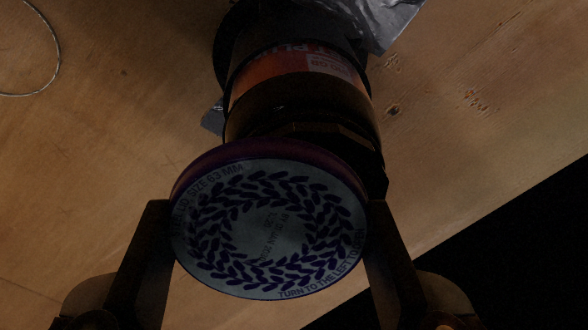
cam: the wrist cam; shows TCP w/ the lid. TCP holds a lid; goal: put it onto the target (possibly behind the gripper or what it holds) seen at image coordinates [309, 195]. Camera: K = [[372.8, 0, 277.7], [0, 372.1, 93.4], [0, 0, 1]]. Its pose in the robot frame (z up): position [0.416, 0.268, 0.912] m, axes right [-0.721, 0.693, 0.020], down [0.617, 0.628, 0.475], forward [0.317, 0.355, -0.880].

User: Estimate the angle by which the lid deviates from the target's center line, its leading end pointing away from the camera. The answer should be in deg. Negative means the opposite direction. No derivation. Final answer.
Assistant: 0.8

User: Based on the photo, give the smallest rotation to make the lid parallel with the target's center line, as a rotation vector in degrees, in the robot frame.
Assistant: [-1, 0, 0]

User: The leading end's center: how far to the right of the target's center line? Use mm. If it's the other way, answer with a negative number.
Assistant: -15

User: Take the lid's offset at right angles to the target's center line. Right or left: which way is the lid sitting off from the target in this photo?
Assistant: left

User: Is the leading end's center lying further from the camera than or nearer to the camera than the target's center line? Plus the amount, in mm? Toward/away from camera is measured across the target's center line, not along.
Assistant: nearer, 5 mm

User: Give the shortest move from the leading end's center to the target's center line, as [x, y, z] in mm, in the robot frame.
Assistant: [-8.4, 13.1, 0.0]

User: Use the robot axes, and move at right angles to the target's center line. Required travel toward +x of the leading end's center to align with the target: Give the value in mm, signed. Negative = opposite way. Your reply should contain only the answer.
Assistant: -8

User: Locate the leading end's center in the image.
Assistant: [269, 217]

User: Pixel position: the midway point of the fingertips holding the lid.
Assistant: [269, 207]

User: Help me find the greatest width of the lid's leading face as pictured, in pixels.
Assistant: 201 px

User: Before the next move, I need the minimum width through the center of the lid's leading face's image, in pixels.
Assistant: 147 px

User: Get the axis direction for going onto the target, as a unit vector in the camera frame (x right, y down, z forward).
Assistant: [-0.02, -0.48, 0.88]

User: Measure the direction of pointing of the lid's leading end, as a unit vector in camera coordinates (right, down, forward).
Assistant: [-0.01, -0.46, 0.89]

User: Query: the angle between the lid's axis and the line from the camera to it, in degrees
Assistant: 46.1°

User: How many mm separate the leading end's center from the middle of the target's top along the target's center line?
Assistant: 14 mm

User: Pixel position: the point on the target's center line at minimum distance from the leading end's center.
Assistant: [313, 224]
